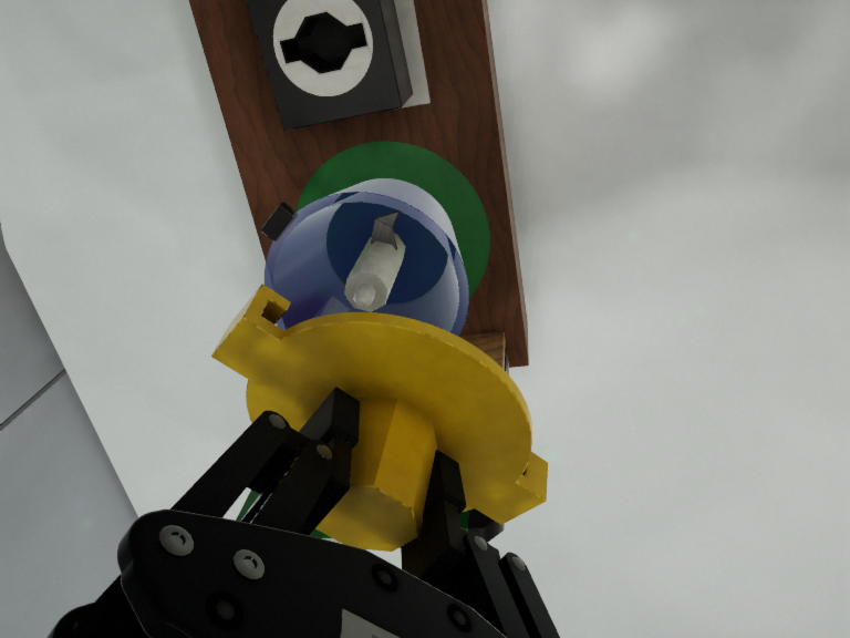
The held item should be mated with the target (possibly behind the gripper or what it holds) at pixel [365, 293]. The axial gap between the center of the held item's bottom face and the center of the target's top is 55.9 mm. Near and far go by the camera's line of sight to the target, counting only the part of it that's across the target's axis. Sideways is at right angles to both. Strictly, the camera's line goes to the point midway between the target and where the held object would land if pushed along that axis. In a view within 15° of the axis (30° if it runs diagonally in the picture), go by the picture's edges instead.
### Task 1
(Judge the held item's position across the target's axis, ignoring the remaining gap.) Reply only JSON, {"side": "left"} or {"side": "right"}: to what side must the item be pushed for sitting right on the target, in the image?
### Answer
{"side": "left"}
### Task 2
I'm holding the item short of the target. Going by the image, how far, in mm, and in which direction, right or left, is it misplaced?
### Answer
18.5 mm, right
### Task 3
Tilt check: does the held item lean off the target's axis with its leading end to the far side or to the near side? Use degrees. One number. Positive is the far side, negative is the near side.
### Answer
-15
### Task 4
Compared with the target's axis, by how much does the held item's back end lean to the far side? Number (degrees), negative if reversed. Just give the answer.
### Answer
15
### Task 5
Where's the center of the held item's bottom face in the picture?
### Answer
[395, 395]
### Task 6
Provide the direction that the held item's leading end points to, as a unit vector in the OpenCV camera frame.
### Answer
[0.17, -0.65, 0.74]
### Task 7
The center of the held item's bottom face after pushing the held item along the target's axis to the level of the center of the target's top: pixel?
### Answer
[423, 301]
